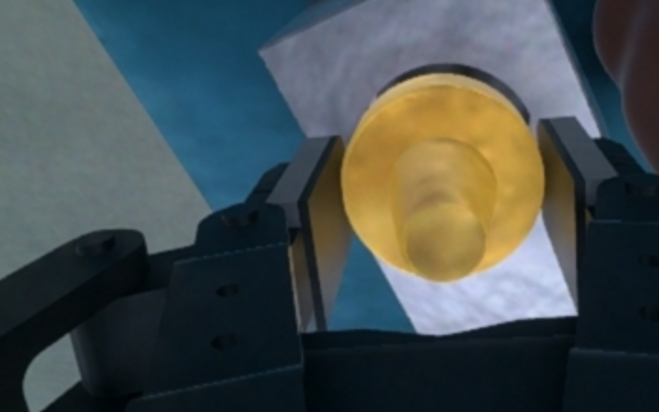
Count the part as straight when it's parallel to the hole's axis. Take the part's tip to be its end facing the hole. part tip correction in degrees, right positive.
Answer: 3
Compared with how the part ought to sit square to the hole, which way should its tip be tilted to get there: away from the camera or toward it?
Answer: Toward it
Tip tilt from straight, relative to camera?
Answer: 8° away from the camera.
